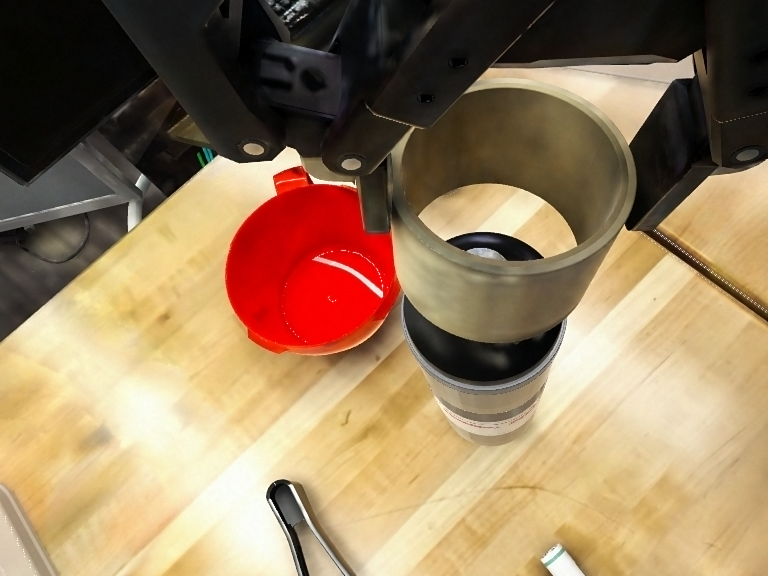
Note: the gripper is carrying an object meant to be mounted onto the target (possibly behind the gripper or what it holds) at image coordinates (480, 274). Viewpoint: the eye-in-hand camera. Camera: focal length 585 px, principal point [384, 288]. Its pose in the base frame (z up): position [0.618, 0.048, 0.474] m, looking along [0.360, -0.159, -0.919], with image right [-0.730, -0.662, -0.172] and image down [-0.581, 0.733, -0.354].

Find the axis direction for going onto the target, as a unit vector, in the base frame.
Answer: [0.00, 0.00, -1.00]
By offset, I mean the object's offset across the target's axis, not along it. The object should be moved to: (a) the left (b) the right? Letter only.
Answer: a
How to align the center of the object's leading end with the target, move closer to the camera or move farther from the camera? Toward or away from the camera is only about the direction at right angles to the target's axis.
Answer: farther
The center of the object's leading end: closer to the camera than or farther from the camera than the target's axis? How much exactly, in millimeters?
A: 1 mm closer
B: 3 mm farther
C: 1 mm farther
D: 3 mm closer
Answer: D
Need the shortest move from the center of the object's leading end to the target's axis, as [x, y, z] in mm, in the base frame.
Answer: [5.3, 0.0, 0.0]
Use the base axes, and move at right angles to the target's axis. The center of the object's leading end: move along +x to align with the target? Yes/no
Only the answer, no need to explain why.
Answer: yes
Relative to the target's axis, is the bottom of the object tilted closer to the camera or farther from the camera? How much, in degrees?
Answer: 6° closer
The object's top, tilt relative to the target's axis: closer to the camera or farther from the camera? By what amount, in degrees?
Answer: 6° farther
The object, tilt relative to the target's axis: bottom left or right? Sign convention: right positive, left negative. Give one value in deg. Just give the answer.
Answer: -6
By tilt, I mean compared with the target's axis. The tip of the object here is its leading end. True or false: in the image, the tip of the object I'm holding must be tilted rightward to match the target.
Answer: True
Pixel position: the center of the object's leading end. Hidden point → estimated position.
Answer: [490, 253]
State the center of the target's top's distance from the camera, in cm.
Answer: 22.4 cm
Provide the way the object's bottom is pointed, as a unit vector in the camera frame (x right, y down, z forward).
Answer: [0.07, 0.44, 0.89]
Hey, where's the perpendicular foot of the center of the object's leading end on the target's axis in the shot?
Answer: [478, 244]
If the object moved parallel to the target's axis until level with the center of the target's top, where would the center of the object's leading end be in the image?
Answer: [491, 282]
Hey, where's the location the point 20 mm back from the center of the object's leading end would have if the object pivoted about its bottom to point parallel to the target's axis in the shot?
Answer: [490, 225]
